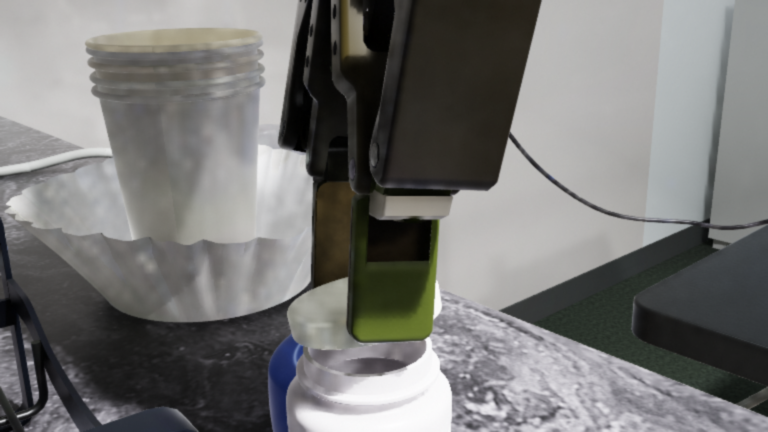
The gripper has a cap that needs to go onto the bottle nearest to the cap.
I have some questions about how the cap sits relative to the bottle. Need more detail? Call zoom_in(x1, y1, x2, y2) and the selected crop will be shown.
zoom_in(260, 202, 490, 432)
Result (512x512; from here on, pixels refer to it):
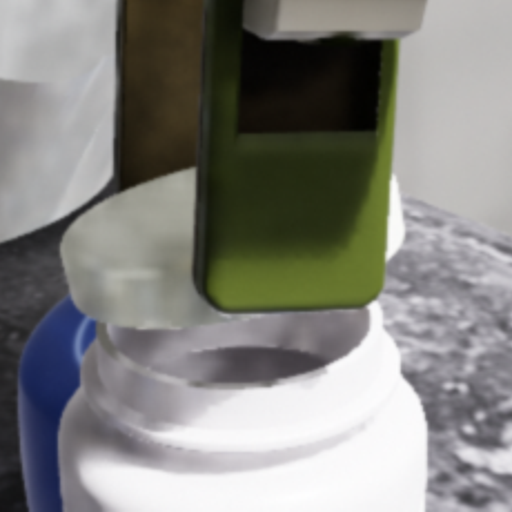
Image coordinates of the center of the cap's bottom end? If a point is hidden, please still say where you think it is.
x=238, y=260
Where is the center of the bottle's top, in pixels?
x=239, y=318
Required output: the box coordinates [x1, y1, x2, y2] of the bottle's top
[96, 257, 384, 389]
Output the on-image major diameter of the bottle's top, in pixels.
289 px
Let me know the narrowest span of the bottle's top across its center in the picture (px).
131 px
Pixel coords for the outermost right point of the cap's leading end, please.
x=404, y=229
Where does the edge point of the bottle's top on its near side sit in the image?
x=241, y=390
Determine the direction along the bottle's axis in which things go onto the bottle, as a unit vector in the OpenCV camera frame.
[0.02, 0.95, 0.30]
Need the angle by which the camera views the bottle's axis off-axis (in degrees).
63.2°
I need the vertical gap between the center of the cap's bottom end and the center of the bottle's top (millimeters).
7.9 mm
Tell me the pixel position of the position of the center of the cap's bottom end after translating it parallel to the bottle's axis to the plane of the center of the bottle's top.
x=239, y=316
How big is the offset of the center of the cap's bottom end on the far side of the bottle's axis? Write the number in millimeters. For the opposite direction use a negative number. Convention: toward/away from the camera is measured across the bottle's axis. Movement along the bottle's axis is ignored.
0.6
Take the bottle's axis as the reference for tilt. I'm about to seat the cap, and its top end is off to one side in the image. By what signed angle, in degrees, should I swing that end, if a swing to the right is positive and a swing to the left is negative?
9.7°
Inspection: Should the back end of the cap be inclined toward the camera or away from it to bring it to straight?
The back end should be inclined 6.0° toward the camera.
